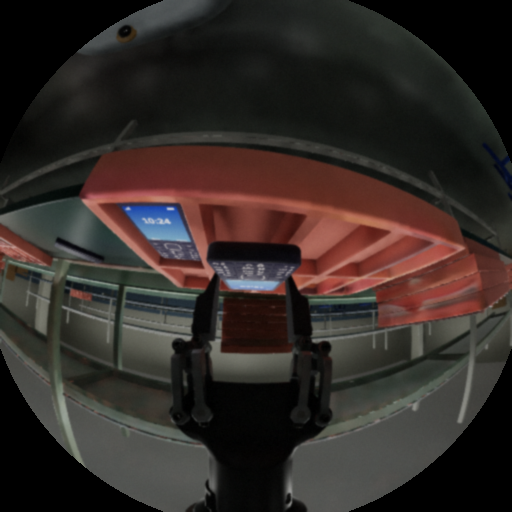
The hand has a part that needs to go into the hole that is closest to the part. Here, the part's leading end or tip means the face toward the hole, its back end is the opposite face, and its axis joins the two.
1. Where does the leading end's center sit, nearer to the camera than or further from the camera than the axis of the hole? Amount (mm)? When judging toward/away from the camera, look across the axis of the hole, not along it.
Can't tell exactly from this view: probably between 0 mm and 11 mm further. I'd look again from closer, or from another side.
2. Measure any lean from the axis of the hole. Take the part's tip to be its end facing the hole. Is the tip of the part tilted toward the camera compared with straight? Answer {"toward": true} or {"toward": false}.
{"toward": true}
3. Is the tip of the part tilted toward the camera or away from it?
toward
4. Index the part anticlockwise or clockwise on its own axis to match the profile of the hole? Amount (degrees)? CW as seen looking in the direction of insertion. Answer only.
clockwise, 6°
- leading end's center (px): [253, 267]
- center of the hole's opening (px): [244, 251]
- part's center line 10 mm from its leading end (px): [252, 278]
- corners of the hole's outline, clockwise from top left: [198, 203], [307, 214], [264, 272], [214, 269]
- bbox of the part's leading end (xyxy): [210, 238, 299, 280]
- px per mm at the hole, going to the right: 1.1
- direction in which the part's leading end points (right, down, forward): [0.03, -0.95, 0.30]
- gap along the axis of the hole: 14 mm
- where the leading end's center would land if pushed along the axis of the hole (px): [253, 252]
